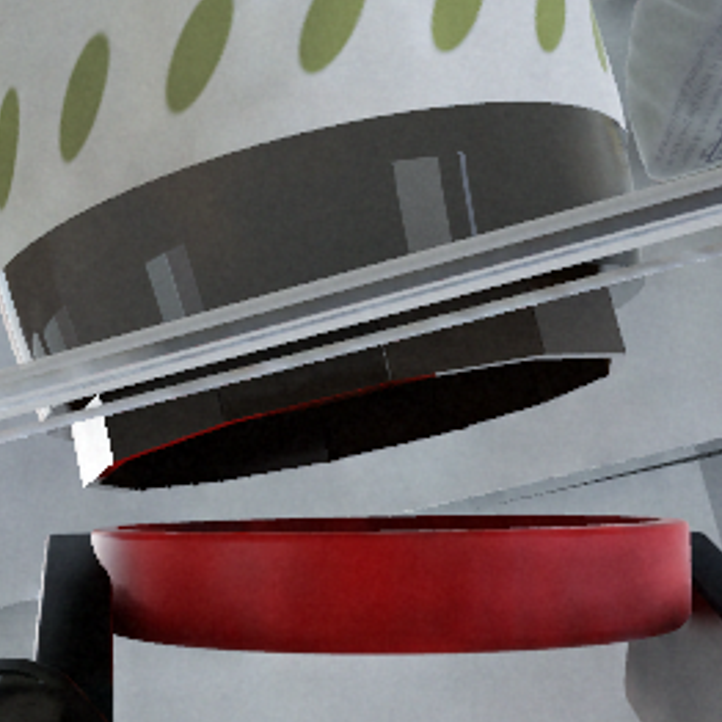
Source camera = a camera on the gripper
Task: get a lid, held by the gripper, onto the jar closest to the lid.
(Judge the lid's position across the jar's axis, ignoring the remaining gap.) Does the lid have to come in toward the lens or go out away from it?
in
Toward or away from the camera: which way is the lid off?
Away from the camera
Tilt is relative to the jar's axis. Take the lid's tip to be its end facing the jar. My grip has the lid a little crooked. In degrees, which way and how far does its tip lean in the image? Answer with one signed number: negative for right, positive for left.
-11°
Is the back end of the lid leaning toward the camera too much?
No
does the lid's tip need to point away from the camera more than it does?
yes
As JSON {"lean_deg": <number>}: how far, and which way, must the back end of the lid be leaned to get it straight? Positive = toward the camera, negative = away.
{"lean_deg": 4}
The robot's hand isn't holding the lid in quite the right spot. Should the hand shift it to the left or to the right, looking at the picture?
It should shift it to the left.
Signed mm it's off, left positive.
-0.7 mm
